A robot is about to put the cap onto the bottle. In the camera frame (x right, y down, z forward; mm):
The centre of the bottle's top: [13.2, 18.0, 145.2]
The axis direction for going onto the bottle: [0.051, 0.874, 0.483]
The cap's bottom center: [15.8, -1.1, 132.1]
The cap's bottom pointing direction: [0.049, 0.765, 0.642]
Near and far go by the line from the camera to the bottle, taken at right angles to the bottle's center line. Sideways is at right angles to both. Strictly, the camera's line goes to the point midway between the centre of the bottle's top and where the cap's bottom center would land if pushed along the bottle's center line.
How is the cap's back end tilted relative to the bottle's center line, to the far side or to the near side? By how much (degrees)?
Near side, 11°
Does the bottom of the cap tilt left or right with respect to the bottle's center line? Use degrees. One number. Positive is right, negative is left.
-1
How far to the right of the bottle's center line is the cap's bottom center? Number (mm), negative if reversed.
4
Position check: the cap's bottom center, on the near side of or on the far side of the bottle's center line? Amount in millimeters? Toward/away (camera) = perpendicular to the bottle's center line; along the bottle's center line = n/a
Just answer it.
Near side, 2 mm
